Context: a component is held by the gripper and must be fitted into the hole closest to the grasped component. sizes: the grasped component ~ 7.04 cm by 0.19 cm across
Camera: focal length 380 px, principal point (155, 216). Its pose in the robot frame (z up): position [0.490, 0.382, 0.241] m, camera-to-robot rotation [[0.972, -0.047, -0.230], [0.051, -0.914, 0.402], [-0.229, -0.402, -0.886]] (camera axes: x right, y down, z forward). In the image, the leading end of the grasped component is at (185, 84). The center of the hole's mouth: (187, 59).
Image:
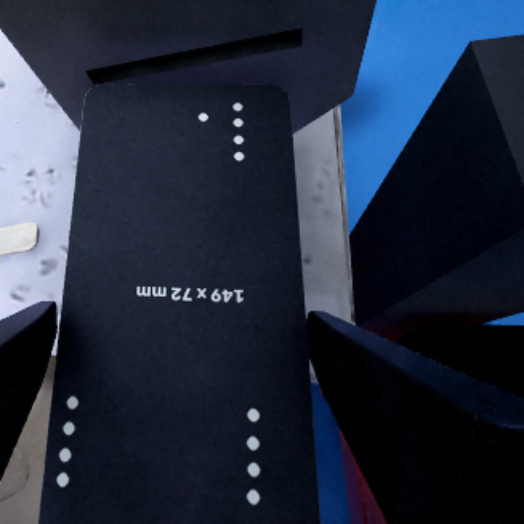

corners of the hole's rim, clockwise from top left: (84, 70), (303, 27), (302, 46), (93, 84)
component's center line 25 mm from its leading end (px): (184, 149)
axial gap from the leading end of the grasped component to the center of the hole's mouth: 9 mm
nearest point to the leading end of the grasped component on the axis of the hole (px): (187, 78)
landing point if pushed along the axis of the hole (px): (186, 65)

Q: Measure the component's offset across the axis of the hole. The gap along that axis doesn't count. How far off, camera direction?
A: 3 mm too far from the camera.

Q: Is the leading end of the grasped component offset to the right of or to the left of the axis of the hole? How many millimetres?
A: 0 mm

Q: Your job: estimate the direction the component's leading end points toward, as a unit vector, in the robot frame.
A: [0.02, 0.99, 0.12]

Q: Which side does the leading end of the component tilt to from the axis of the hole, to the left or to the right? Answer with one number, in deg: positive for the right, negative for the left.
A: 0

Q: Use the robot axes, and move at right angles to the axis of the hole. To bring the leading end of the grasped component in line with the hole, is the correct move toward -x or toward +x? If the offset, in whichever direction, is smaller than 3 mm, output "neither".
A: neither

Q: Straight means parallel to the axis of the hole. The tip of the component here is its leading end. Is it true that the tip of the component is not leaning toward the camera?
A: No

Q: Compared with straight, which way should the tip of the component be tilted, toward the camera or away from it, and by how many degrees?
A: Away from the camera, 7°

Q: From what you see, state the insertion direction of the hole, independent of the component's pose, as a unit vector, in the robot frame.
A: [0.00, 1.00, 0.00]

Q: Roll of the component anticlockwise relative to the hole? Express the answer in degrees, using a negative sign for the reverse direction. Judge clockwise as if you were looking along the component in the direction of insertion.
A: -14

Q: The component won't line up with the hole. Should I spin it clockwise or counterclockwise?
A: Spin it 14° counterclockwise.
